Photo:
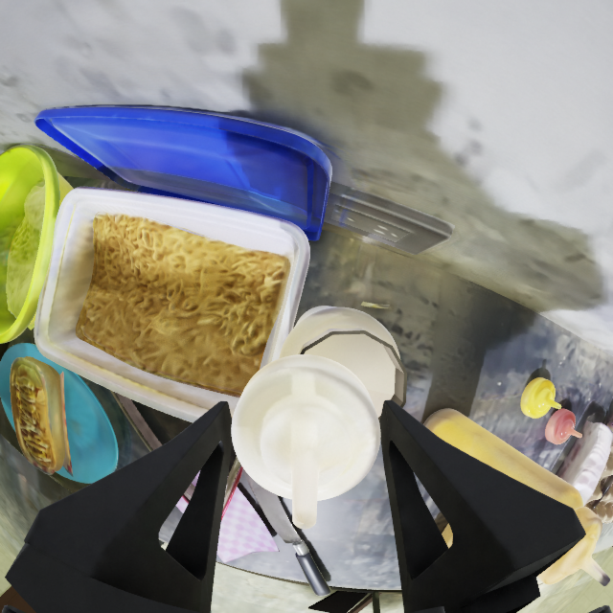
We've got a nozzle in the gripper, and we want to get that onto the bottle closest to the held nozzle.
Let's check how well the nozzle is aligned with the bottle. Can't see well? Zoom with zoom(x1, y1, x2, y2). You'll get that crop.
zoom(150, 200, 490, 540)
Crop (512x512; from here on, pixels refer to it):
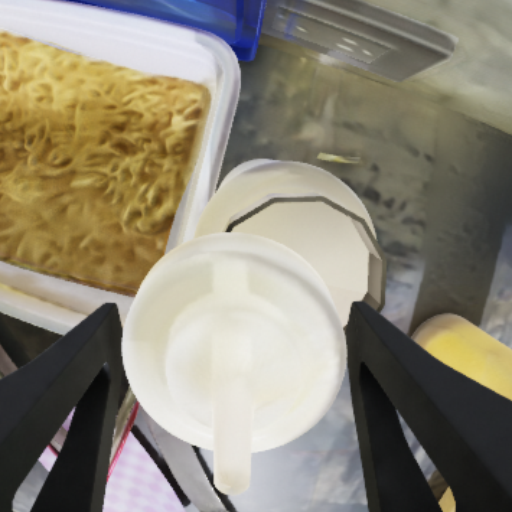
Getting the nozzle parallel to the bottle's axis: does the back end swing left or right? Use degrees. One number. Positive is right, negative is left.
1
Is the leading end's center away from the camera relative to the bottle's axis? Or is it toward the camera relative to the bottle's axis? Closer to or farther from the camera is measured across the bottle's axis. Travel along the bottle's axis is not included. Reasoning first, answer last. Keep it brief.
Leading end at (234, 334), bottle at (298, 287)
Gap along the axis ≈ 4.7 mm
Pushed straight on, it lands at (234, 328)
Its miss has a component of 27.8 px away from the camera
Scale that way ≈ 3.48 px/mm
Offset = 27.8 / 3.48 = 8.0 mm
=> Away
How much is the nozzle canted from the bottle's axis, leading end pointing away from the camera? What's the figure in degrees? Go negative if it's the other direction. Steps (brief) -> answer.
Leading end at (234, 334)
50 mm back along its center line: (231, 469)
If it were straight, that would be at (232, 448)
The difference has a component of 22.1 px away from the camera
At about 4.66 px/mm, that's 22.1 / 4.66 = 4.7 mm
Its back end leans asin(4.7 / 50) = 5° that way, so its leading end points toward the camera
=> -5
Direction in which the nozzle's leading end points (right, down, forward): [0.01, -0.10, 0.99]
